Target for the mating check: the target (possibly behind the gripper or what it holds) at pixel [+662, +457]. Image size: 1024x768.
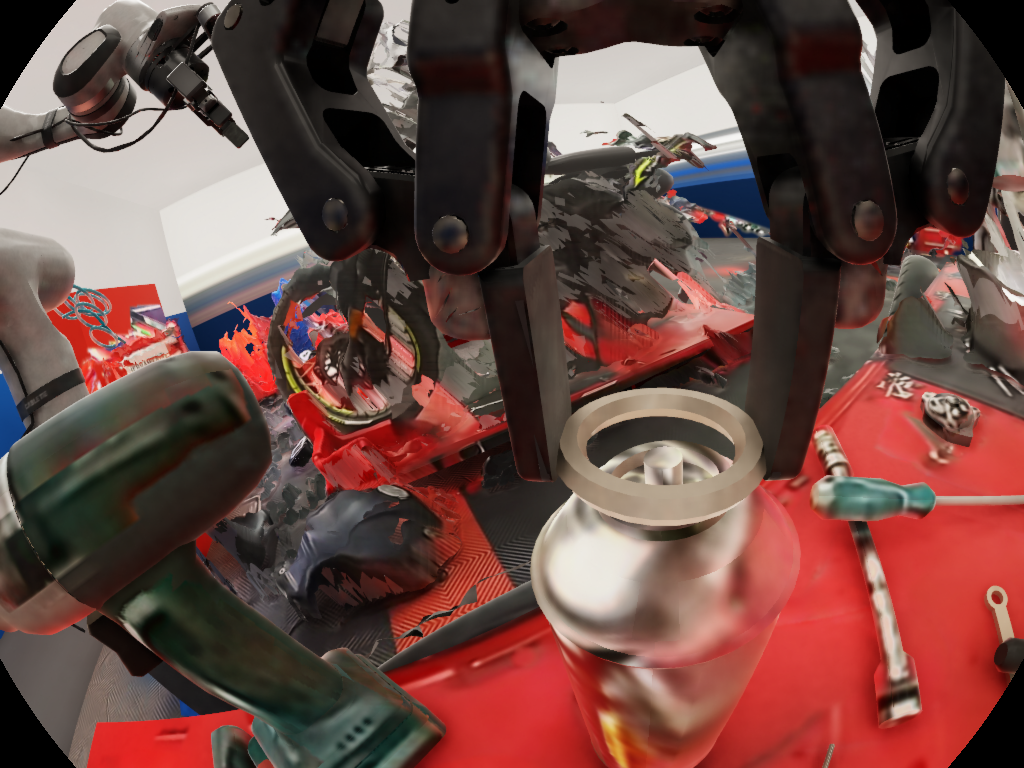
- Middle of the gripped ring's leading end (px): x=660, y=456
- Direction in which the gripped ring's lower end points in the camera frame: [0.14, 0.91, 0.39]
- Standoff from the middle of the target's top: 2.7 mm
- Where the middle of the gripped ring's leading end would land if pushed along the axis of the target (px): x=661, y=467

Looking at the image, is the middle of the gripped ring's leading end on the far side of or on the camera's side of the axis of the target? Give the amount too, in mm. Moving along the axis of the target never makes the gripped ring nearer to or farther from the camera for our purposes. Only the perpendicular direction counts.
Camera's side, 3.3 mm

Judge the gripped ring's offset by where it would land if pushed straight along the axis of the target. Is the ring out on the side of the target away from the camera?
No

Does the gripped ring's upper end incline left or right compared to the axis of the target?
Right

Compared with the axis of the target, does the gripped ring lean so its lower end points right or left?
Left
